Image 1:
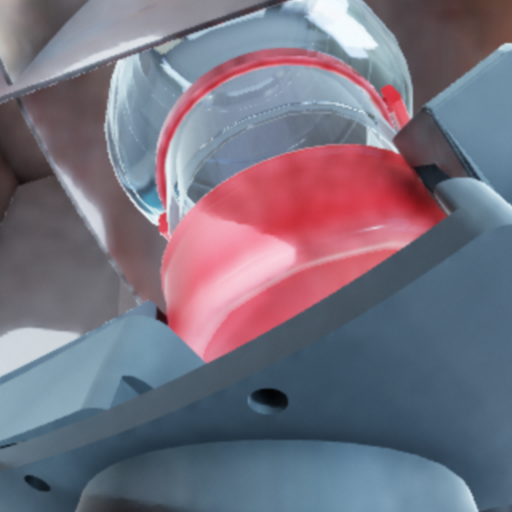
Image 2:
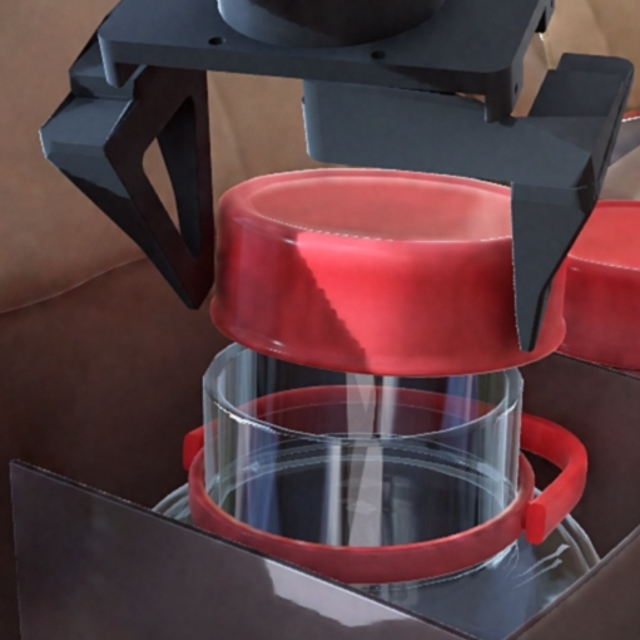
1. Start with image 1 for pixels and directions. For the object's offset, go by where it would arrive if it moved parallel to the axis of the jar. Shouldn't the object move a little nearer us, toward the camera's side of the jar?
Yes

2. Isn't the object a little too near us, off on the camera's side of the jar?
No

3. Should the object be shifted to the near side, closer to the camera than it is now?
Yes

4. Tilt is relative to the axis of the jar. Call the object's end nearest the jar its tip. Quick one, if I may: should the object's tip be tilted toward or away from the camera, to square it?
Away

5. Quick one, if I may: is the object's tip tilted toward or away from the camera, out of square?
Toward
